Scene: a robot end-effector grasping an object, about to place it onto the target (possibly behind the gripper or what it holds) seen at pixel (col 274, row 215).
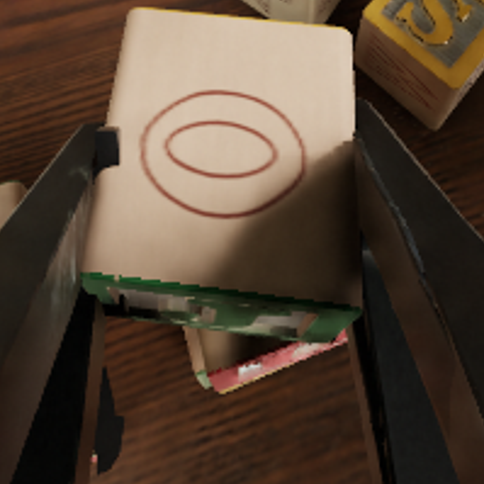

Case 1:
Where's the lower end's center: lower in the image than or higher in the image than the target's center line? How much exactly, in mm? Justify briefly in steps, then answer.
Lower end at (224,203), target at (274,215)
Gap along the axis ≈ 3.1 mm
Pushed straight on, it lands at (225,208)
Its miss has a component of 7.5 px up in the image
Scale that way ≈ 7.59 px/mm
Offset = 7.5 / 7.59 = 1.0 mm
Final answer: 1.0 mm higher

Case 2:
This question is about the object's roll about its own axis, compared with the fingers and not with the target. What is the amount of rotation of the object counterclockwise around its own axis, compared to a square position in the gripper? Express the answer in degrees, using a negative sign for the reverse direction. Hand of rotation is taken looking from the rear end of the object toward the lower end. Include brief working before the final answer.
Across its lower end, its midline runs from (125,191) to (325,214)
Square in the fingers, that would run from (124,206) to (324,199)
So it's rolled about 8° clockwise
Final answer: -8

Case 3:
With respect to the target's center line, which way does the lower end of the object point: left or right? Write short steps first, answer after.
Lower end at (224,203)
20 mm back along its center line: (227,161)
If it were straight, that would be at (219,160)
The difference has a component of 8.3 px right
At about 7.89 px/mm, that's 8.3 / 7.89 = 1.1 mm
Its rear end leans asin(1.1 / 20) = 3° that way, so its lower end points left
Final answer: left

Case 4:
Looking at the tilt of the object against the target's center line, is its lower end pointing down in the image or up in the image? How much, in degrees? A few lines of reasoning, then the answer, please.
Lower end at (224,203)
20 mm back along its center line: (227,161)
If it were straight, that would be at (219,160)
The difference has a component of 1.4 px down in the image
At about 8.6 px/mm, that's 1.4 / 8.6 = 0.2 mm
Its rear end leans asin(0.2 / 20) = 1° that way, so its lower end points up in the image
Final answer: 1° up

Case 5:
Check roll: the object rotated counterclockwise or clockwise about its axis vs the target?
clockwise

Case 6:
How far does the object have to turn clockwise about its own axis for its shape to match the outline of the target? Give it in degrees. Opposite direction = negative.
-22
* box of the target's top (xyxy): [156, 88, 411, 378]
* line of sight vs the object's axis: 13°
